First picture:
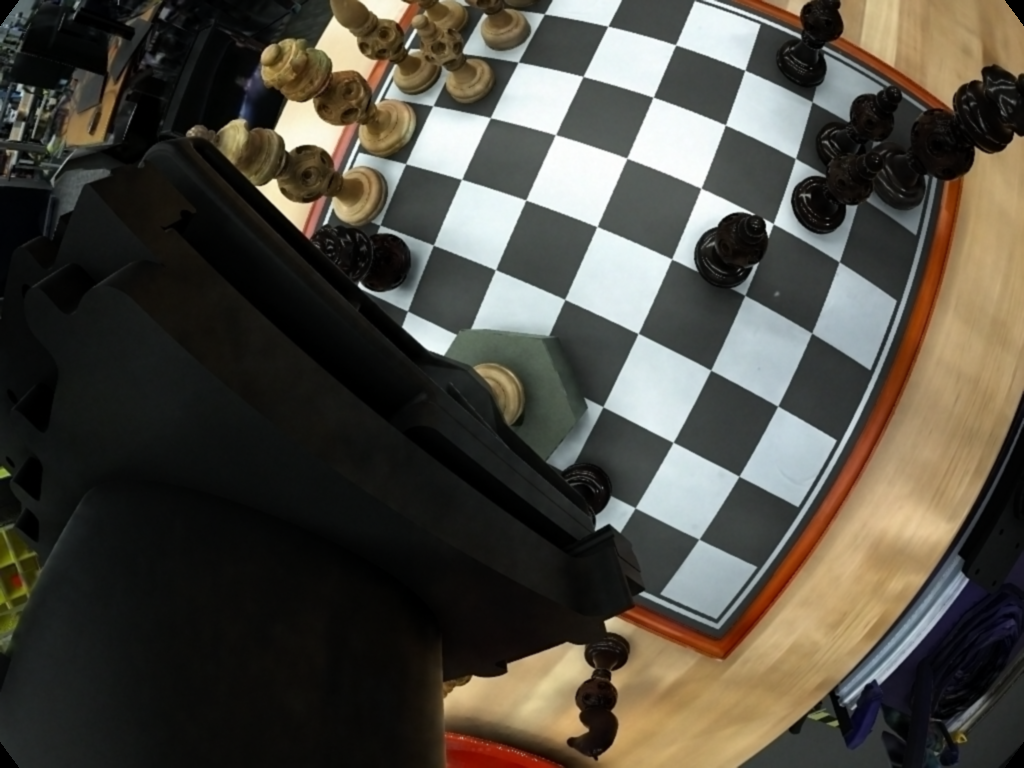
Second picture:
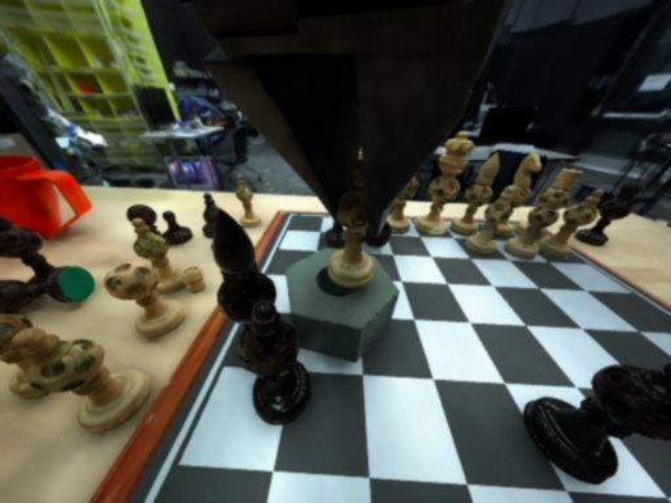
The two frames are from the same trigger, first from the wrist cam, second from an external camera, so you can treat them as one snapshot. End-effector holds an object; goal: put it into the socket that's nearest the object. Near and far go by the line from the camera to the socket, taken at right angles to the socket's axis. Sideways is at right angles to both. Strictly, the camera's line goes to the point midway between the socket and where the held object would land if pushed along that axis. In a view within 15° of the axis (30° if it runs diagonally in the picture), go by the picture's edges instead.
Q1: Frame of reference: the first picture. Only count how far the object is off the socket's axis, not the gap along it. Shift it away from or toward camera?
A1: Away

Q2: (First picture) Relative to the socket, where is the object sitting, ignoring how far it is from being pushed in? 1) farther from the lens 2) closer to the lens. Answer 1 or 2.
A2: 2

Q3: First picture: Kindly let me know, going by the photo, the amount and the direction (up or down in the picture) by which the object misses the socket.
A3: Up, 4.7 mm
